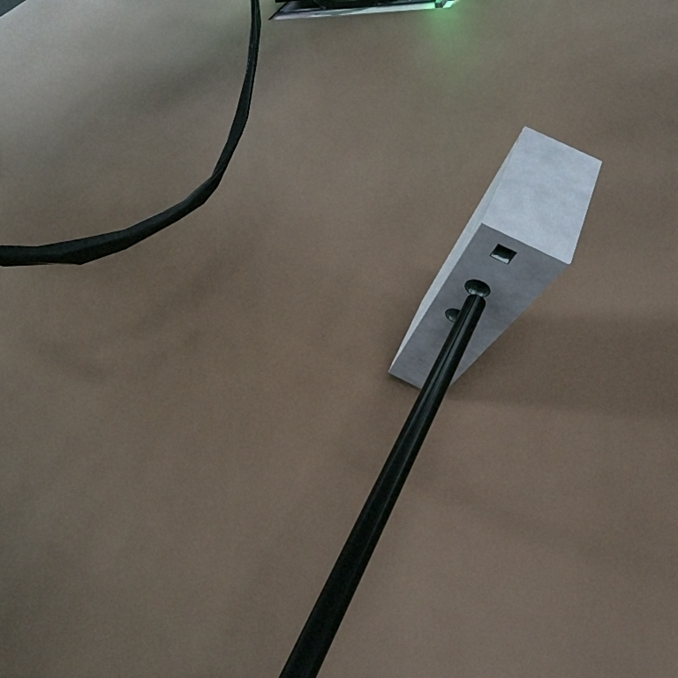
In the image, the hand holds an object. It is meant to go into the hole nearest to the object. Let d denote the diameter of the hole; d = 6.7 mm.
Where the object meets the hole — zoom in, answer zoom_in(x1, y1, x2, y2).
zoom_in(400, 240, 540, 380)
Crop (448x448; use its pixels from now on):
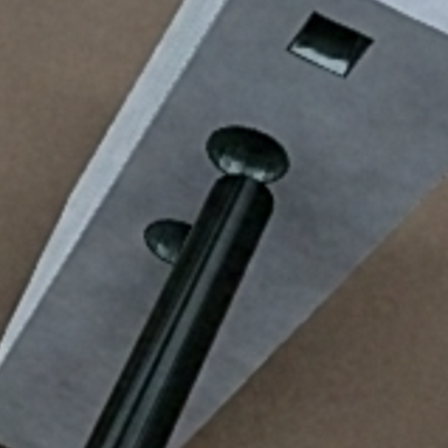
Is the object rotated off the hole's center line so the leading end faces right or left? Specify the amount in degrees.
Right, 2.2 degrees
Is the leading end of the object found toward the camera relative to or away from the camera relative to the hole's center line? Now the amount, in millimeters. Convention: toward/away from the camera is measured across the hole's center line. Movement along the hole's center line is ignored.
Away, 3.4 mm
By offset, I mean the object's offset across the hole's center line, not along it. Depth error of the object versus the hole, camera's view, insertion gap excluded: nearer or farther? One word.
farther
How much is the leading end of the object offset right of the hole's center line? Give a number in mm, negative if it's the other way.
1.1
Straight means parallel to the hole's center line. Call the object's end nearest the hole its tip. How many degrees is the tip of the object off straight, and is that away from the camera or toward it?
8.2°, away from the camera
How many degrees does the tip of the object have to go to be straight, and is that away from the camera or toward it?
8.2°, toward the camera
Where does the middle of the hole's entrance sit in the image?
(247, 155)
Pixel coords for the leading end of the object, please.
(242, 198)
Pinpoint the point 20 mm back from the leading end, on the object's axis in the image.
(169, 353)
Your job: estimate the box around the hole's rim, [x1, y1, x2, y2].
[209, 128, 285, 181]
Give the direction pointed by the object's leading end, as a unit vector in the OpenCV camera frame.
[0.46, -0.68, 0.57]
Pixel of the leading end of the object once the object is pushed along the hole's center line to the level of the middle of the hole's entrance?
(249, 181)
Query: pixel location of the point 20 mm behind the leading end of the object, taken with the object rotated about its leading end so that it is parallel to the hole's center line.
(170, 376)
